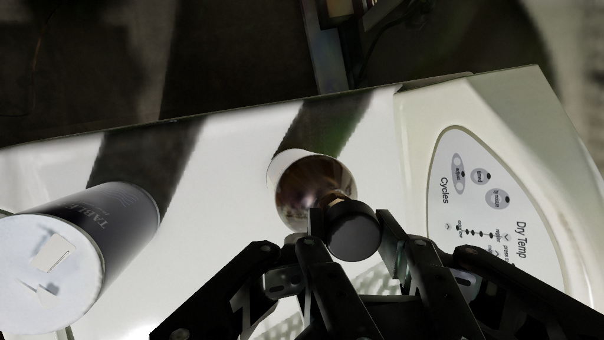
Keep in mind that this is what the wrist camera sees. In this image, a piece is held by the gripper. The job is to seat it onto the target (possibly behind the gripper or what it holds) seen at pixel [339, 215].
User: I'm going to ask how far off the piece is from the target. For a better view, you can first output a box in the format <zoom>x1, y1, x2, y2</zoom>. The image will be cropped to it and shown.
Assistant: <zoom>280, 160, 380, 260</zoom>
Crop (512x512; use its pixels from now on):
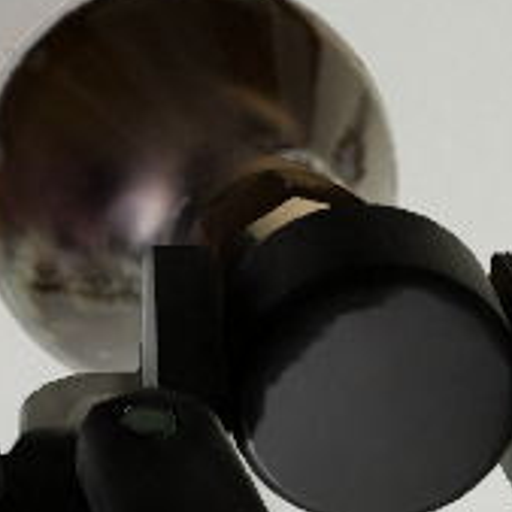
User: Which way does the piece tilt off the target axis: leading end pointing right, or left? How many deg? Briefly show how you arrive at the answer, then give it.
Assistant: Leading end at (355, 329)
10 mm back along its center line: (370, 377)
If it were straight, that would be at (388, 358)
The difference has a component of 16.6 px left
At about 9.15 px/mm, that's 16.6 / 9.15 = 1.8 mm
Its rear end leans asin(1.8 / 10) = 10° that way, so its leading end points right
=> right, 10°
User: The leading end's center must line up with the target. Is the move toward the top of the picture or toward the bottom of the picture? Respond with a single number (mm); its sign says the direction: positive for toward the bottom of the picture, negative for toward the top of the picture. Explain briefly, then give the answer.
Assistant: Leading end at (355, 329), target at (305, 286)
Gap along the axis ≈ 17.9 mm
Pushed straight on, it lands at (304, 285)
Its miss has a component of 1.0 px toward the top of the picture
Scale that way ≈ 7.97 px/mm
Offset = 1.0 / 7.97 = 0.1 mm
=> 0.1
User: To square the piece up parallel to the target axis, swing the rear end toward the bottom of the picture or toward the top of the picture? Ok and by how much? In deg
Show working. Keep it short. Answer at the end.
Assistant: Leading end at (355, 329)
10 mm back along its center line: (370, 377)
If it were straight, that would be at (388, 358)
The difference has a component of 19.6 px toward the bottom of the picture
At about 9.3 px/mm, that's 19.6 / 9.3 = 2.1 mm
Its rear end leans asin(2.1 / 10) = 12° that way, so its leading end points toward the top of the picture
=> up, 12°
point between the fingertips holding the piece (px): (345, 322)
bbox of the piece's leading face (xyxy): [214, 201, 495, 449]
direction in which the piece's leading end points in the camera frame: [0.00, -0.33, 0.95]
